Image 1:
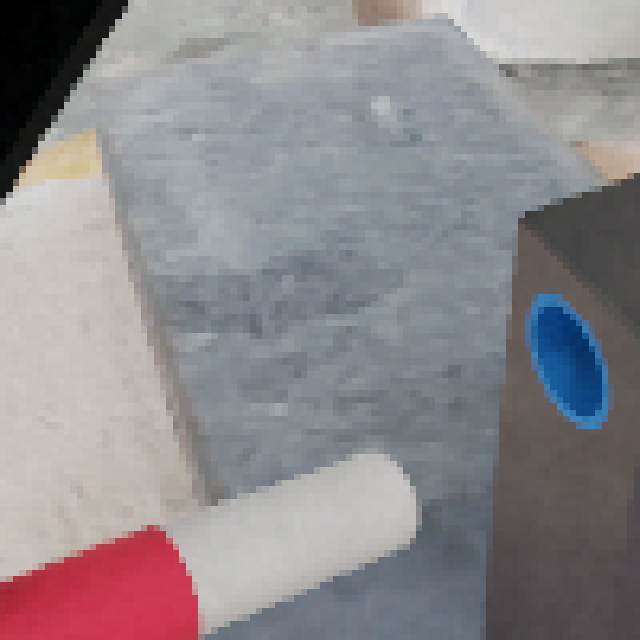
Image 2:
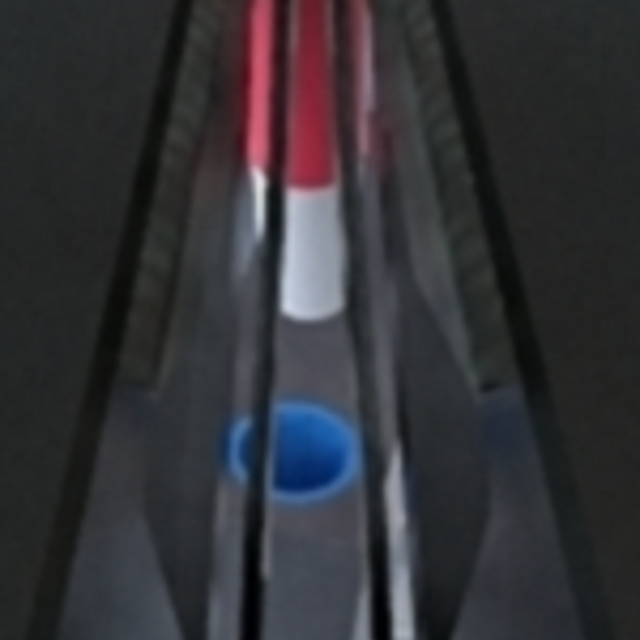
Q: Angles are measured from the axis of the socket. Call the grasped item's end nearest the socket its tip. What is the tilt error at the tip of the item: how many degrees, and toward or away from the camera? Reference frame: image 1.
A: 8° away from the camera
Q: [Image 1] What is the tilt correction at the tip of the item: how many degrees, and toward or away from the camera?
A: 8° toward the camera
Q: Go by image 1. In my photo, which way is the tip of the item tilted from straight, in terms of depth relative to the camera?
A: Away from the camera
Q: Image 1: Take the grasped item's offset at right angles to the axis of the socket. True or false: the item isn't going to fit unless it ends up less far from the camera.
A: True
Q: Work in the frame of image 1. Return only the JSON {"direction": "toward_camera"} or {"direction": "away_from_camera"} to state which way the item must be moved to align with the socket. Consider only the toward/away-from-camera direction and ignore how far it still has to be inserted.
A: {"direction": "toward_camera"}
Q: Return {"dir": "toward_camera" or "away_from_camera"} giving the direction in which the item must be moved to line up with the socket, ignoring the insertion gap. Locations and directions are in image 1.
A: {"dir": "toward_camera"}
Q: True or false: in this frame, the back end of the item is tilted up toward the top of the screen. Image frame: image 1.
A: True
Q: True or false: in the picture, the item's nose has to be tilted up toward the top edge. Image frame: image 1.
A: True
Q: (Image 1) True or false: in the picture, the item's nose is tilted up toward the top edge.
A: False
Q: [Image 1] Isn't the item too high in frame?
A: No
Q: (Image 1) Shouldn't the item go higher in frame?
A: Yes
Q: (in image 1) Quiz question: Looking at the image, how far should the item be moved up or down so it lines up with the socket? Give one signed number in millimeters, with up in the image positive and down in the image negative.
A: +4.2 mm
